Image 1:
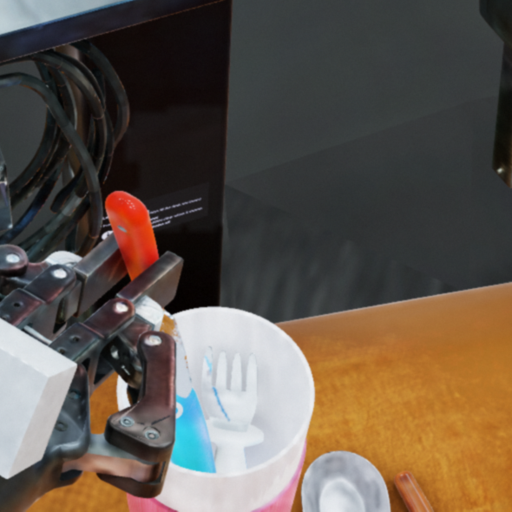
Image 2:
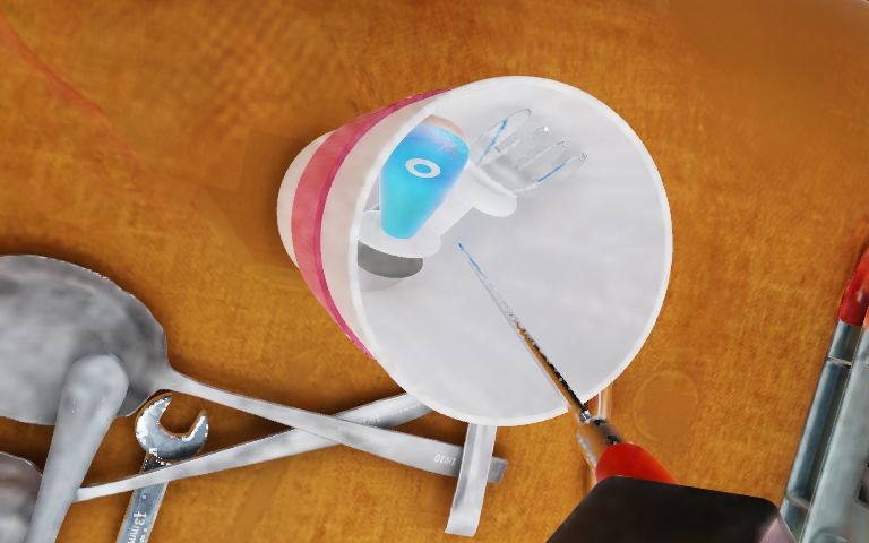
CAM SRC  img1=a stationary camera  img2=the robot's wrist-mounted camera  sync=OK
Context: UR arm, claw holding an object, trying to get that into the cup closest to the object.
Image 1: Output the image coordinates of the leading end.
(181, 396)
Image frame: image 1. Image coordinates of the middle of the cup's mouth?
(215, 390)
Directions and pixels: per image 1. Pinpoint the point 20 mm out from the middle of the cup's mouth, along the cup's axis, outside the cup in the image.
(216, 366)
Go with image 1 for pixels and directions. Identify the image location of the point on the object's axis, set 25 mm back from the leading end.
(175, 376)
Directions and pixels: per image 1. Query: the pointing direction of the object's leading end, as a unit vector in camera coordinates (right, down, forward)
[0.10, 0.42, 0.90]
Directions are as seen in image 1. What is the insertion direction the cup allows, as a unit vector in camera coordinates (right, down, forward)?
[-0.01, 0.59, 0.81]
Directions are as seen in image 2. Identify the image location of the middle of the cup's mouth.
(519, 255)
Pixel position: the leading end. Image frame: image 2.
(462, 250)
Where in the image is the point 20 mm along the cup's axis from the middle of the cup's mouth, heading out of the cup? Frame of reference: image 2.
(553, 263)
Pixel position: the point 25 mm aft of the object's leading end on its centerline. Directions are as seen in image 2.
(481, 276)
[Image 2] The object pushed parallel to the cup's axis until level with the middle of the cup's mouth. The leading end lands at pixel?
(458, 249)
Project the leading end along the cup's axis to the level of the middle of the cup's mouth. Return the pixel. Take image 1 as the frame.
(181, 399)
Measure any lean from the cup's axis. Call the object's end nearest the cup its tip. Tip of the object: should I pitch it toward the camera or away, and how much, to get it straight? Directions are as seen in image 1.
Toward, 11°
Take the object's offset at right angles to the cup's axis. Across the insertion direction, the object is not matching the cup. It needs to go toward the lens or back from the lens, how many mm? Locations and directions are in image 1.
Back from the lens, 5 mm.
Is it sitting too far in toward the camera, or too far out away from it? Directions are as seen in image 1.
Too far in toward the camera
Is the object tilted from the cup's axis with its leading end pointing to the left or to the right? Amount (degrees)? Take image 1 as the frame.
6 degrees right
